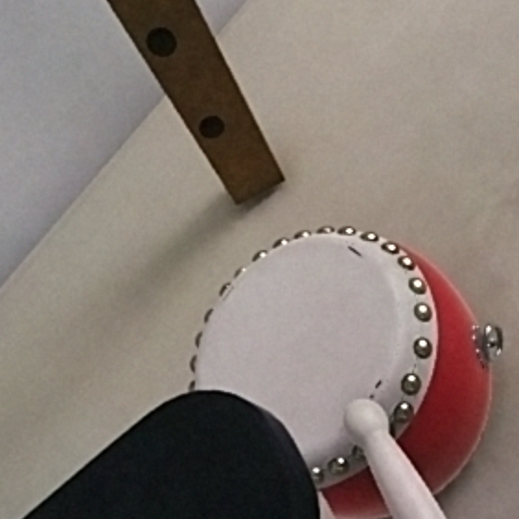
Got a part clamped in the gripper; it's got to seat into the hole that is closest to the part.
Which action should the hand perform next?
It's lined up and straight, so guide it straight in.
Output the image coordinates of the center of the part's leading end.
(354, 403)
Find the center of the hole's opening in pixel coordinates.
(161, 42)
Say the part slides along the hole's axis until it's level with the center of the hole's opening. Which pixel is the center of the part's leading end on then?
(161, 42)
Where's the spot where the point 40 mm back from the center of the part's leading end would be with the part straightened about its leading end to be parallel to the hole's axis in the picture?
(406, 500)
